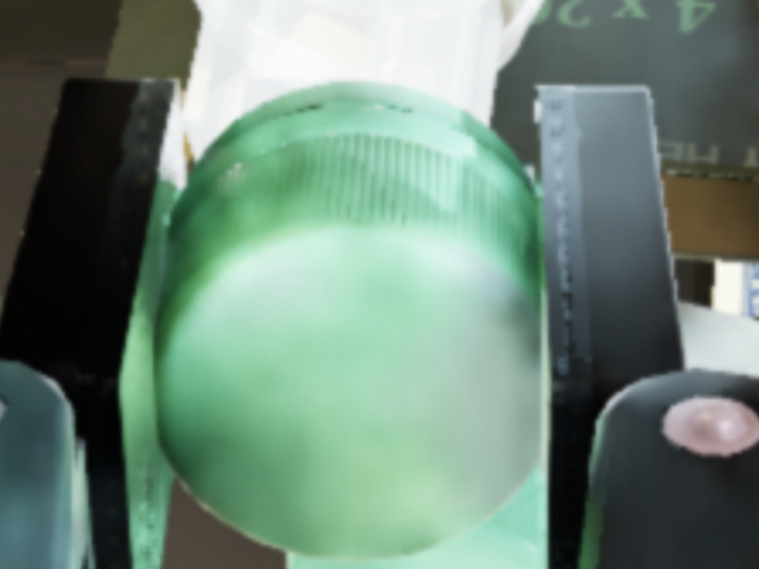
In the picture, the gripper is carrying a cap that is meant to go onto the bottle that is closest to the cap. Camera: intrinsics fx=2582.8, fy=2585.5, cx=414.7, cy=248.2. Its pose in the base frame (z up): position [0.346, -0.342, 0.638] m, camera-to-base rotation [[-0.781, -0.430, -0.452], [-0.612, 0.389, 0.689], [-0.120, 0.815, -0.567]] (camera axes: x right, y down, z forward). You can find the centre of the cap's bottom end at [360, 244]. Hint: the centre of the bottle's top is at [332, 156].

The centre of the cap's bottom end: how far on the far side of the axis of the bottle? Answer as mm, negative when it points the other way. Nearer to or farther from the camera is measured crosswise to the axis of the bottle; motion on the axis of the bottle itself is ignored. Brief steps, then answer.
Leading end at [360, 244], bottle at [332, 156]
Gap along the axis ≈ 6.6 mm
Pushed straight on, it lands at [373, 165]
Its miss has a component of 1.5 px to the far side
Scale that way ≈ 8.72 px/mm
Offset = 1.5 / 8.72 = 0.2 mm
=> 0.2
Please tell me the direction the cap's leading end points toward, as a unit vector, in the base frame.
[-0.18, 0.38, -0.91]
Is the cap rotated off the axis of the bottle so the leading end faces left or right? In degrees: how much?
3° left
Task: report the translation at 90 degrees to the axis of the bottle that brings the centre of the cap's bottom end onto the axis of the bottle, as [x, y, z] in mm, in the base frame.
[2.5, 1.3, 0.0]
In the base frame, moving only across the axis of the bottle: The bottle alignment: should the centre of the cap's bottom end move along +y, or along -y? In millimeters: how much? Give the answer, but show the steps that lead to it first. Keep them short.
Move right ≈ -2.8 mm, along [-0.85, -0.52, 0.00]
Move to the far side ≈ -0.2 mm, along [-0.52, 0.85, 0.00]
y: -2.8 × -0.52 + -0.2 × 0.85 = 1.3 mm
=> 1.3 mm +y
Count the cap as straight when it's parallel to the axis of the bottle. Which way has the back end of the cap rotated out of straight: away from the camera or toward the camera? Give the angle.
Toward the camera, 25°
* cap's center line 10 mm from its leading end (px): [354, 326]
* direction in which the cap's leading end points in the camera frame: [0.02, -0.52, 0.86]
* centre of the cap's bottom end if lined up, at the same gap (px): [318, 236]
